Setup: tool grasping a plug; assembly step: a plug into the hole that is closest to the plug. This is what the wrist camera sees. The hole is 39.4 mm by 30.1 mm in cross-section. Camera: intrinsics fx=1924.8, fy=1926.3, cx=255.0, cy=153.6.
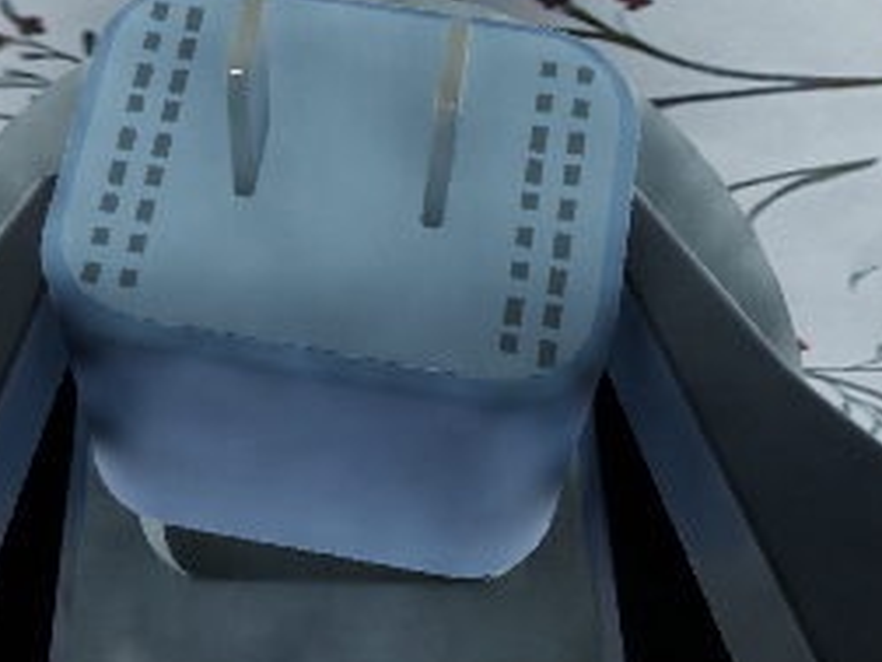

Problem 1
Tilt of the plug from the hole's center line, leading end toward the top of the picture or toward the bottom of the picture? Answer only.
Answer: Down

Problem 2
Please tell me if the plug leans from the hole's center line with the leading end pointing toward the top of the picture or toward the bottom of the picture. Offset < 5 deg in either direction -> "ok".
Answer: Down

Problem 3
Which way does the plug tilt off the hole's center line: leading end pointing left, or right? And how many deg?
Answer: Left, 1 deg

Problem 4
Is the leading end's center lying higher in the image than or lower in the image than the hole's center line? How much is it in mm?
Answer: Lower, 0.2 mm

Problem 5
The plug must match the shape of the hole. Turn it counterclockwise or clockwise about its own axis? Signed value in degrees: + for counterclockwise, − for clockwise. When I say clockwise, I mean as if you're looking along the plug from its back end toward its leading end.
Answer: 10

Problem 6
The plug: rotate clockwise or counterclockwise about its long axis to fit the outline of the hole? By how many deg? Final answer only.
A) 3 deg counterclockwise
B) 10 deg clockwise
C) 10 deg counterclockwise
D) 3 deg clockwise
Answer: C
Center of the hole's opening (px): [339, 426]
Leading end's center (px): [336, 391]
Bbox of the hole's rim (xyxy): [135, 275, 542, 585]
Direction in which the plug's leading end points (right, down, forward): [0.02, 0.49, 0.87]
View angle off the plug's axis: 22 deg
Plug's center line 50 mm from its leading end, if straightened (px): [340, 279]
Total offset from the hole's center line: 0.4 mm
